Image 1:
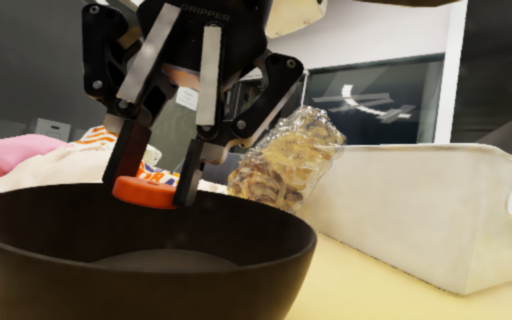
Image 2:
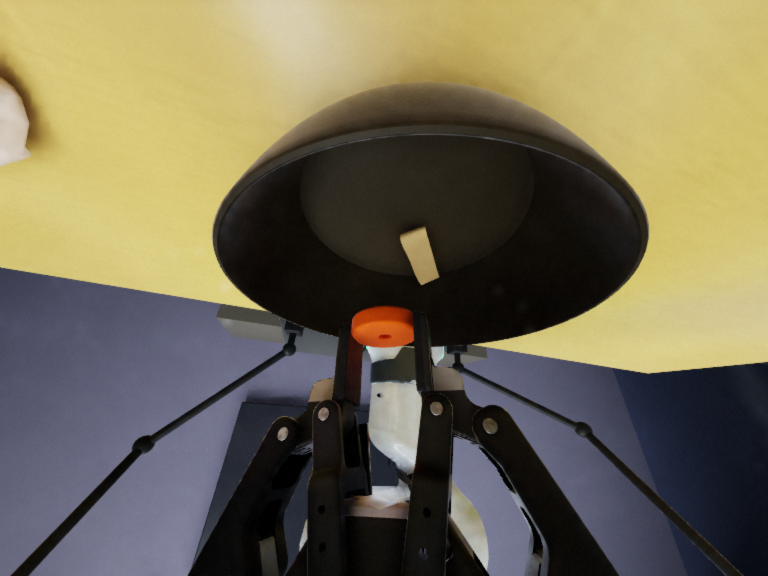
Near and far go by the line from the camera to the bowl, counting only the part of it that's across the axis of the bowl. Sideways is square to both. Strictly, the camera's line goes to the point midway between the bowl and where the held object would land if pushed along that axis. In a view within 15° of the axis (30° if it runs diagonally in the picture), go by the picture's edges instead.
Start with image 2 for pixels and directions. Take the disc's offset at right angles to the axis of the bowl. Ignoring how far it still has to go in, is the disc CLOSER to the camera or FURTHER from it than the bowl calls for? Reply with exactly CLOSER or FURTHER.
FURTHER
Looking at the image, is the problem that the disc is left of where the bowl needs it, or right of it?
It's left of it.
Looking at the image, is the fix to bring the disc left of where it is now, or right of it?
The fix is to bring it right.
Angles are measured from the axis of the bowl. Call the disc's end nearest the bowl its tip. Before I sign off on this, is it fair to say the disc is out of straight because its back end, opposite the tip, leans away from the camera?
No
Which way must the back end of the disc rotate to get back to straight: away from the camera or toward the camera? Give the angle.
Away from the camera, 5°
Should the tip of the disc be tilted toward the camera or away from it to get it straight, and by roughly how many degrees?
Toward the camera, 5°
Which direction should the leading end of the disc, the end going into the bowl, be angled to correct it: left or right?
right
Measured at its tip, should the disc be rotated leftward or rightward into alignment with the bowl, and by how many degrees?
Rightward, 5°
